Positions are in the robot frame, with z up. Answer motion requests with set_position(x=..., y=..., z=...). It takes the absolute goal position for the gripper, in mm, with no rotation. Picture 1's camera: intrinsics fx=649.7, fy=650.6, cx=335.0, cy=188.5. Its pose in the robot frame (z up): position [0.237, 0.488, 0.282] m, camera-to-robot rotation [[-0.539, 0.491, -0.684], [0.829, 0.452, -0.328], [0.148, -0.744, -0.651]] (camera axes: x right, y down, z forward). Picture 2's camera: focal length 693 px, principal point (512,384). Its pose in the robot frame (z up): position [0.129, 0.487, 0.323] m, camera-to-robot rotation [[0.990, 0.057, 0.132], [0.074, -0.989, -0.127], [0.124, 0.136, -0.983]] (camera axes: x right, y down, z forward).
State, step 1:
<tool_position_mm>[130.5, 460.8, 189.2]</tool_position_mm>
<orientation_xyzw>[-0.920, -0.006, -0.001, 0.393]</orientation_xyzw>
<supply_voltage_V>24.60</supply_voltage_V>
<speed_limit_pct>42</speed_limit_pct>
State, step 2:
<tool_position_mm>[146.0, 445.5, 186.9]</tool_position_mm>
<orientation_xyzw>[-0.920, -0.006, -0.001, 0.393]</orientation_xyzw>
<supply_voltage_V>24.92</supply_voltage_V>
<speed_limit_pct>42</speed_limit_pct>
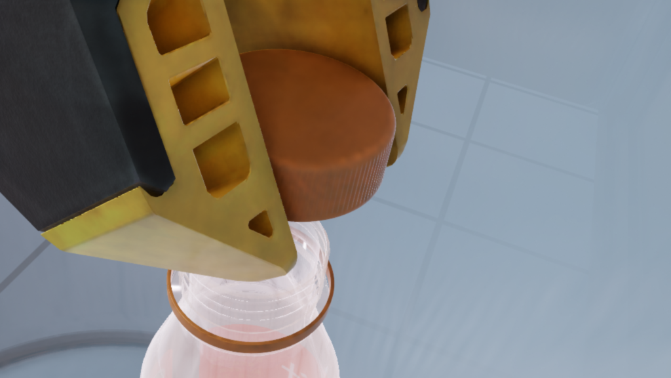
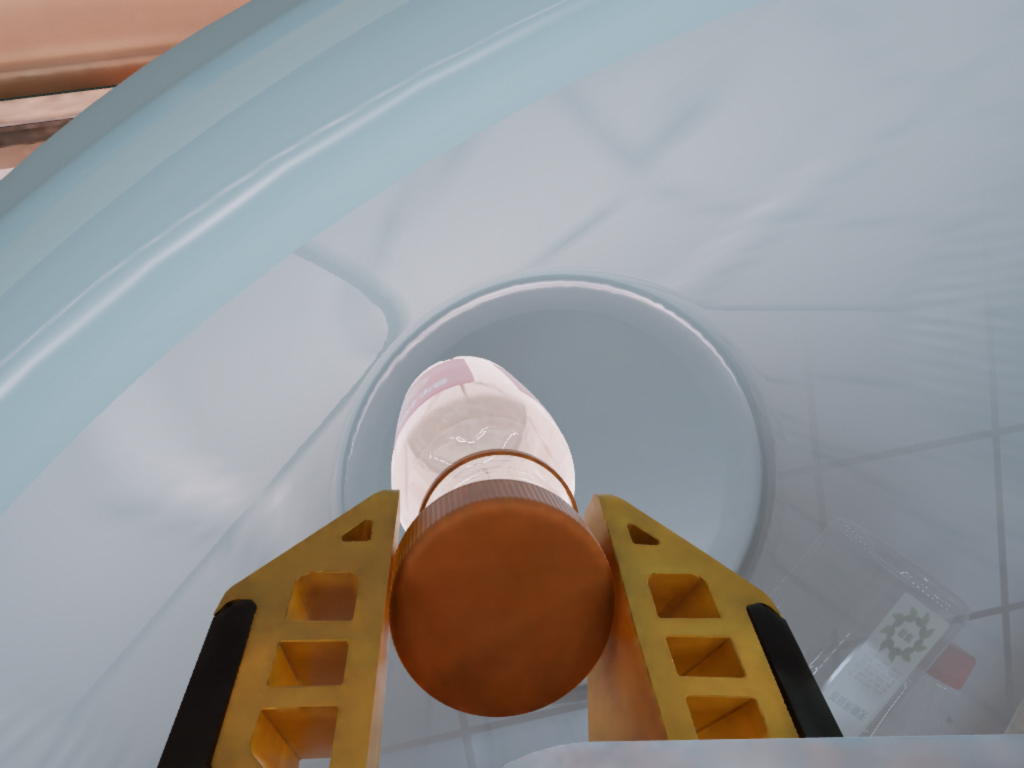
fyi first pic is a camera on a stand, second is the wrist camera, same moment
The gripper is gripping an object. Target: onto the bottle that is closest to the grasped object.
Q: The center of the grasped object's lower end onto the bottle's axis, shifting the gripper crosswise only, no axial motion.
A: set_position(x=150.6, y=442.4, z=186.9)
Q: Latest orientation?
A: [-0.920, -0.006, -0.001, 0.393]
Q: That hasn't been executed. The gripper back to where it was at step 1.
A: set_position(x=130.5, y=460.8, z=189.2)
